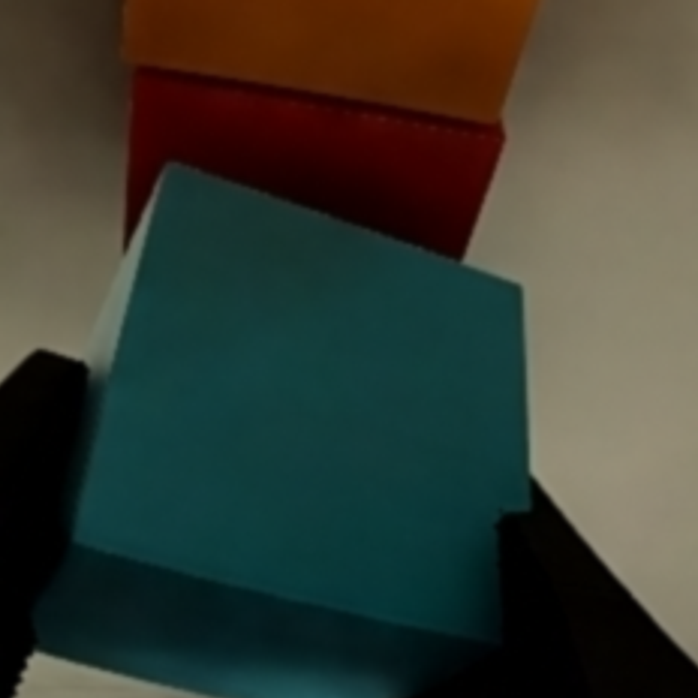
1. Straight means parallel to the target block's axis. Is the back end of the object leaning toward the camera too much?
No
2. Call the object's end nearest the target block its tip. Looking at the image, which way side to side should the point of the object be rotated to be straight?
Left
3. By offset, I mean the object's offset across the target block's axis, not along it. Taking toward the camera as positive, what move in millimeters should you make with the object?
6 mm
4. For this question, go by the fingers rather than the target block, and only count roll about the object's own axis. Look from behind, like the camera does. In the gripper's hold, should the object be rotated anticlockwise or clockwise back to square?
It should be rotated anticlockwise by 10 degrees.
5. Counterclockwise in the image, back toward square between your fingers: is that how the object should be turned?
Yes
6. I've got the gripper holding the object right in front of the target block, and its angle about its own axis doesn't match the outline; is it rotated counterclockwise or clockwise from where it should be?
It's rotated 14° clockwise from where it should be.
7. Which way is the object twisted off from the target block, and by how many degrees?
Clockwise, 14°
